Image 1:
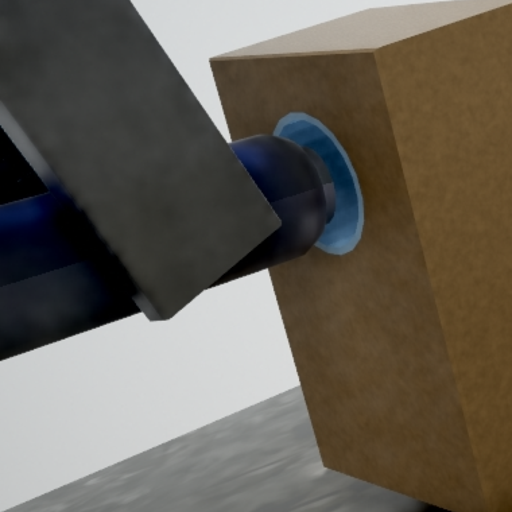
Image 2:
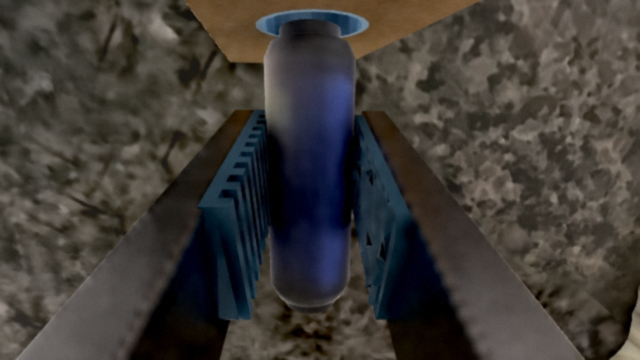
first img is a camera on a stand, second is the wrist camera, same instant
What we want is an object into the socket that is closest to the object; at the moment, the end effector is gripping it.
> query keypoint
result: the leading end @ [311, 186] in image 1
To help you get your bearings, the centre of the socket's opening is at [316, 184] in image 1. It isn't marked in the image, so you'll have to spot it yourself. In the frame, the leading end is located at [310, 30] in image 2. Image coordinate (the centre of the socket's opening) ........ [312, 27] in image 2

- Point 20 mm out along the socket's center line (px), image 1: [215, 224]
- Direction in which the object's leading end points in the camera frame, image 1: [0.74, -0.27, 0.62]
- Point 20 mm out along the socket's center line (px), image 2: [313, 117]
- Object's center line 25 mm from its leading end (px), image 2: [310, 140]
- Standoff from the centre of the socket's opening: 1 mm
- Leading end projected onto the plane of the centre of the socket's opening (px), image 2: [310, 27]
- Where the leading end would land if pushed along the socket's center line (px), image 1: [314, 185]
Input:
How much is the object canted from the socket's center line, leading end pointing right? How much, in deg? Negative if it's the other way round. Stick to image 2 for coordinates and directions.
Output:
1.0
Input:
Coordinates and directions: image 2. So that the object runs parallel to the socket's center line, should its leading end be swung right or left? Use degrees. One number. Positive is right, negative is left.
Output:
-1.0
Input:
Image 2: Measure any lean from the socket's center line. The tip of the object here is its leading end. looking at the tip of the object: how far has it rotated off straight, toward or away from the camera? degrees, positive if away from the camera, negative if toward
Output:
+4.0°
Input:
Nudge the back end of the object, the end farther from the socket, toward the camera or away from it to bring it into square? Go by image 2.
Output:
Away from it
